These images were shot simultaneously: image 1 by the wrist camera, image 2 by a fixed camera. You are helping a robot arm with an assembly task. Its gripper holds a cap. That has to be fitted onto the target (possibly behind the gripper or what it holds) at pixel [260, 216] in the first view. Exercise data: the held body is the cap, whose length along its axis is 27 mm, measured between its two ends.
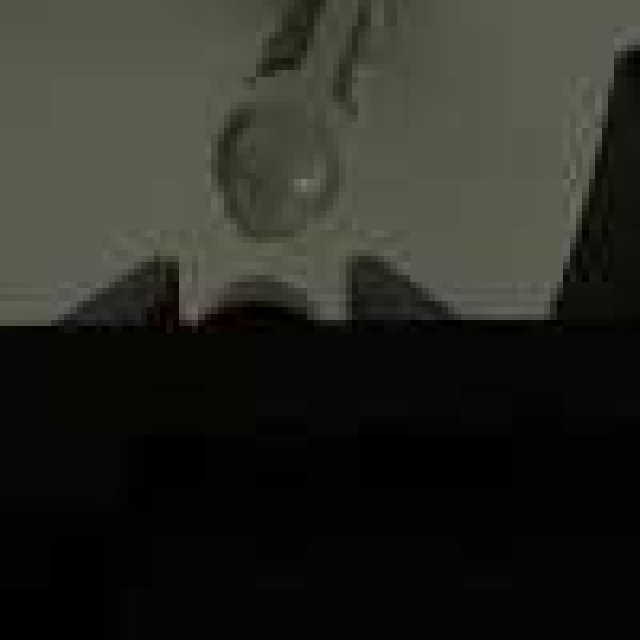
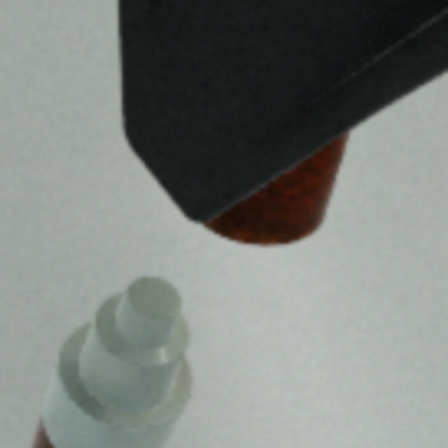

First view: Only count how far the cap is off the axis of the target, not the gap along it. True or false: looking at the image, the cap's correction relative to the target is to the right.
False
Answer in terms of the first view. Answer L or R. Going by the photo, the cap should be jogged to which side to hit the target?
L
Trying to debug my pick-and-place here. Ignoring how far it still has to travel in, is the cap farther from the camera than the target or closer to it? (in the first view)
Farther
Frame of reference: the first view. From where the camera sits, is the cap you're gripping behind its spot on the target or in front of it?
Behind
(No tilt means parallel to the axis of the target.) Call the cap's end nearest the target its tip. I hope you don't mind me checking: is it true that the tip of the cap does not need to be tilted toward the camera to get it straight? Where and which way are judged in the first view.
No
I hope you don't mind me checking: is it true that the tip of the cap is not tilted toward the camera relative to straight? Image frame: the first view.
Yes
